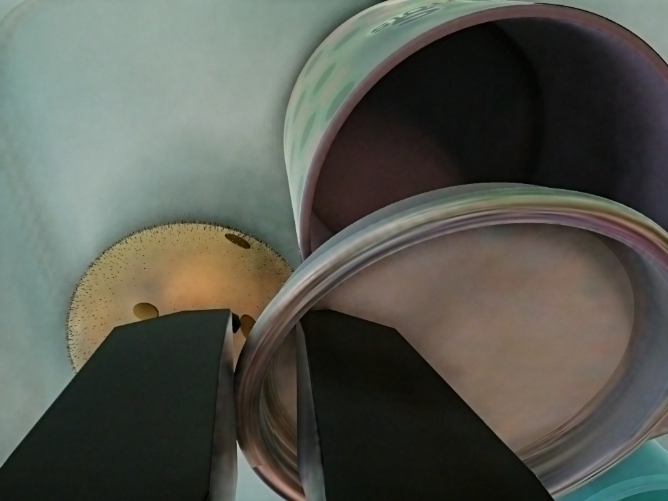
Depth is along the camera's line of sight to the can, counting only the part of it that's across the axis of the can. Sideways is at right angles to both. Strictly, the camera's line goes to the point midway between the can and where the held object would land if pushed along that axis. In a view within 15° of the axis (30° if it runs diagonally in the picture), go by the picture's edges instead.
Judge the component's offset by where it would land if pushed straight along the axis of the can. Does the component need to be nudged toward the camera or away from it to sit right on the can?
Toward it
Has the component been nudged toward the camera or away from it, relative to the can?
Away from it
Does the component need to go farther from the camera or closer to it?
Closer to the camera, by 8 mm.
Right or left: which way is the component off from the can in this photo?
It's off to the left.
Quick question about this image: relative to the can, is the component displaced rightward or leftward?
It's displaced leftward.
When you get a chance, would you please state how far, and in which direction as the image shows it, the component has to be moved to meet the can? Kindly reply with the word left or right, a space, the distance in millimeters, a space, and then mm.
right 17 mm
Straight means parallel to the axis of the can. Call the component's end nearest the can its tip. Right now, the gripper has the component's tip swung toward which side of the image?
Right
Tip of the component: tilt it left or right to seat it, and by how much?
Left by 7°
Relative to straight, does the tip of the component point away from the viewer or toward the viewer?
toward
